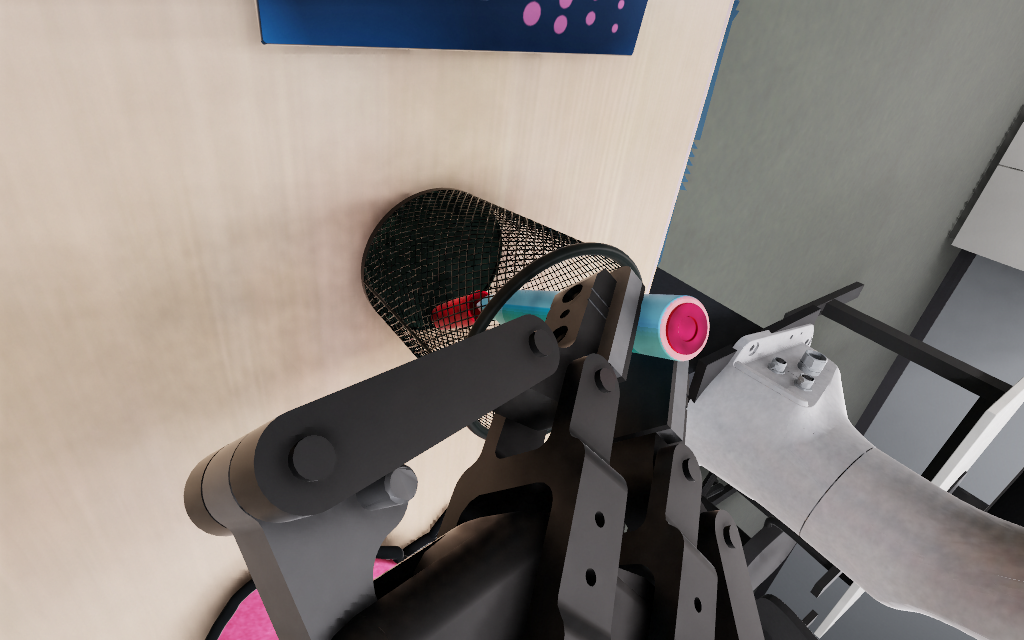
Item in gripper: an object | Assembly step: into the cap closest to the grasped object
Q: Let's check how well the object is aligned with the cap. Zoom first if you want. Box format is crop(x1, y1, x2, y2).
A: crop(410, 270, 510, 370)
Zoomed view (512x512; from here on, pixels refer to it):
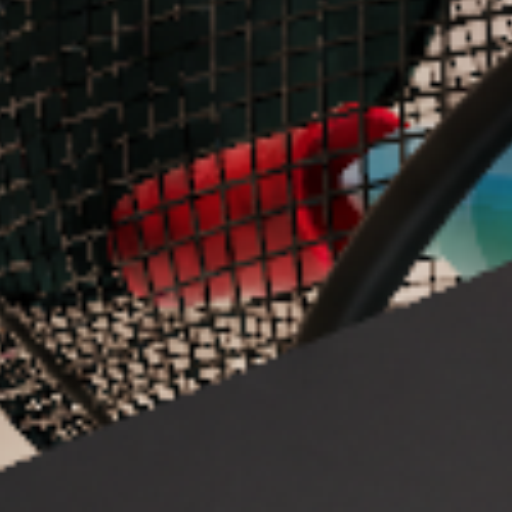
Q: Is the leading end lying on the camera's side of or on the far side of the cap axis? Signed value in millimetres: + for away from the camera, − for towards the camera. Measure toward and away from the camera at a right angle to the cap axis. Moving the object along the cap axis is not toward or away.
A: -3.3
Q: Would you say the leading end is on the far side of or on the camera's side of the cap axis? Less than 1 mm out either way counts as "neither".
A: Camera's side
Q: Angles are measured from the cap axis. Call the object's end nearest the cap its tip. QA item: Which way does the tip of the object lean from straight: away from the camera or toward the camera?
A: The tip leans 10° away from the camera.
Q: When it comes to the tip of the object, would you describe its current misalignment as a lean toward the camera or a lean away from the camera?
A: Away
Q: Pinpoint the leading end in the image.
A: (355, 182)
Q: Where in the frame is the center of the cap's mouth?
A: (369, 190)
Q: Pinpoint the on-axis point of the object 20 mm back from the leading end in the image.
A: (443, 191)
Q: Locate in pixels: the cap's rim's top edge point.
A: (350, 117)
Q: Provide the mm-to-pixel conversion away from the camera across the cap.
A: 9.2
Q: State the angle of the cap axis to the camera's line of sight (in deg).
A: 31°
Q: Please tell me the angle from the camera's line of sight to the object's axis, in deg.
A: 22°
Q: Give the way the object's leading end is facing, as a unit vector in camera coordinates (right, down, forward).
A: [-0.43, -0.07, 0.90]
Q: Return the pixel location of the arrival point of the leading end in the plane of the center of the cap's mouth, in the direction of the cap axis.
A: (337, 187)
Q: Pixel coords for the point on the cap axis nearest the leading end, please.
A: (388, 185)
